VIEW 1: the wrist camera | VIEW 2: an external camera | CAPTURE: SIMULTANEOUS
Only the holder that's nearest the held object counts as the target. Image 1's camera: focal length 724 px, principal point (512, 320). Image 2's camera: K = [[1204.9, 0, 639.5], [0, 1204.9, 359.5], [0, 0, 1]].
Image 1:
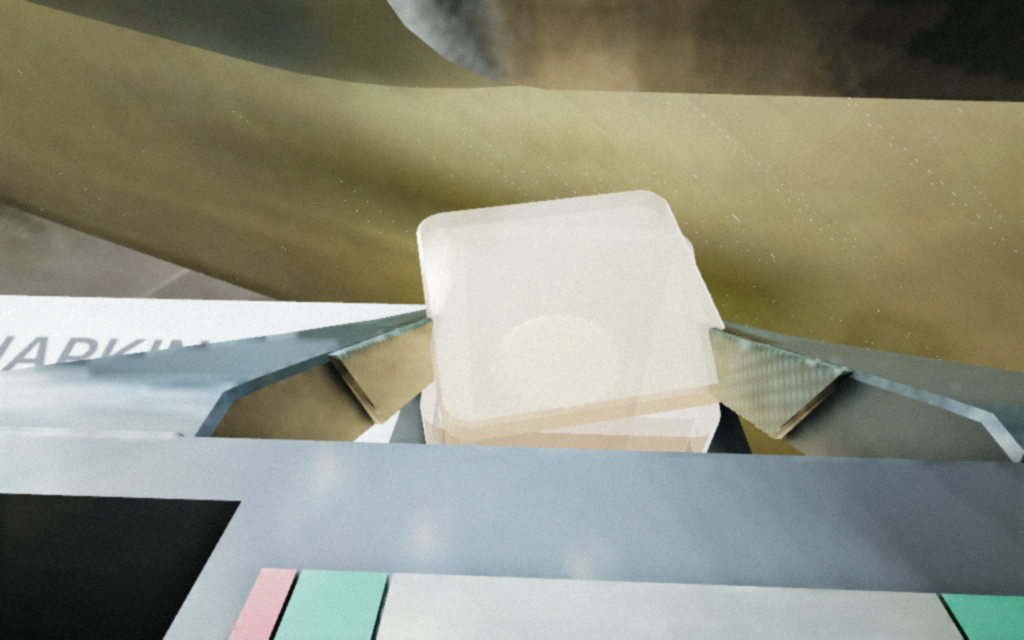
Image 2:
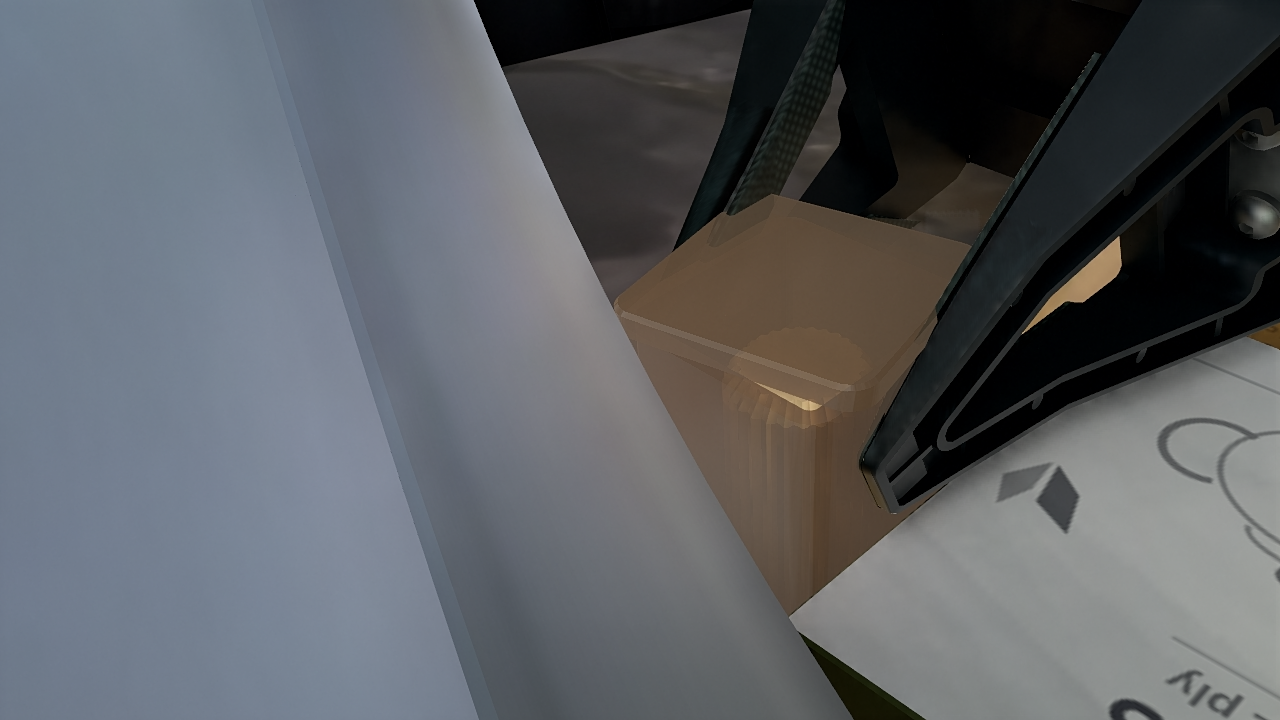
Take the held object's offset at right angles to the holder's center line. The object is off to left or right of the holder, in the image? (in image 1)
Left
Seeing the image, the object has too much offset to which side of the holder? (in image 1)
The left
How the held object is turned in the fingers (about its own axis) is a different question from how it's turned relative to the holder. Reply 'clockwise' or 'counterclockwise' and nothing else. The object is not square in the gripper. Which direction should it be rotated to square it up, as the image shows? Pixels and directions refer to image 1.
clockwise
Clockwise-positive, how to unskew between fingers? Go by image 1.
+12.5°
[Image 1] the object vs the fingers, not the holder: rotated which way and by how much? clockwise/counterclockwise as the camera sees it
counterclockwise, 12.5°
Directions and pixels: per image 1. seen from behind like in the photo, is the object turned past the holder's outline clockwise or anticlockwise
anticlockwise
